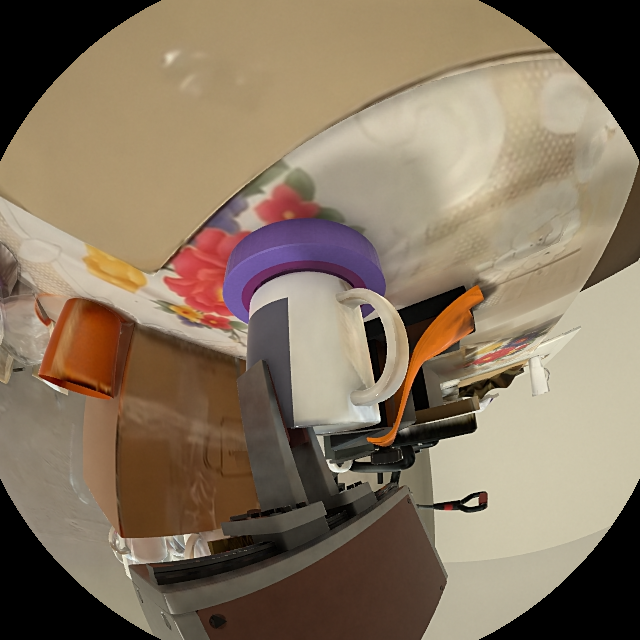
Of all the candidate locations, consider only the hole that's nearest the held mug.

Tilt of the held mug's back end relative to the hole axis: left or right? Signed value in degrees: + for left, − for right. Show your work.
Leading end at (304, 302)
50 mm back along its center line: (308, 365)
If it were straight, that would be at (307, 366)
The difference has a component of 1.7 px right
At about 1.49 px/mm, that's 1.7 / 1.49 = 1.1 mm
Its back end leans asin(1.1 / 50) = 1° that way, so its leading end points left
Answer: -1

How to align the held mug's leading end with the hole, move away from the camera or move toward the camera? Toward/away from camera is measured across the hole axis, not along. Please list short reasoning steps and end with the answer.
Leading end at (304, 302), hole at (304, 302)
Gap along the axis ≈ 3.1 mm
Pushed straight in, it lands at (303, 299)
Its miss has a component of 2.6 px toward the camera
Scale that way ≈ 0.68 px/mm
Offset = 2.6 / 0.68 = 3.8 mm
Answer: Away

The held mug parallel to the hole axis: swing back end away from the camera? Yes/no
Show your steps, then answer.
If it were straight, the held mug would be seen about 59° from end-on
It's seen about 56° from end-on
Its back end leans 59 - 56 = 3° toward the camera, so its leading end points away from the camera
Answer: Yes

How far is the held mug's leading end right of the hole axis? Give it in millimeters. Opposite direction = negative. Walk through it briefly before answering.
Leading end at (304, 302), hole at (304, 302)
Gap along the axis ≈ 3.1 mm
Pushed straight in, it lands at (303, 299)
Its miss has a component of 0.7 px left
Scale that way ≈ 1.3 px/mm
Offset = 0.7 / 1.3 = 0.5 mm
Answer: -0.5

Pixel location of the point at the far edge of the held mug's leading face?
(305, 326)

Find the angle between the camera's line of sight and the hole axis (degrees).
58 deg

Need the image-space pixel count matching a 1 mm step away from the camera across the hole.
0.7

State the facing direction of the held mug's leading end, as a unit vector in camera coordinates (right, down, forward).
[-0.09, -0.87, 0.49]
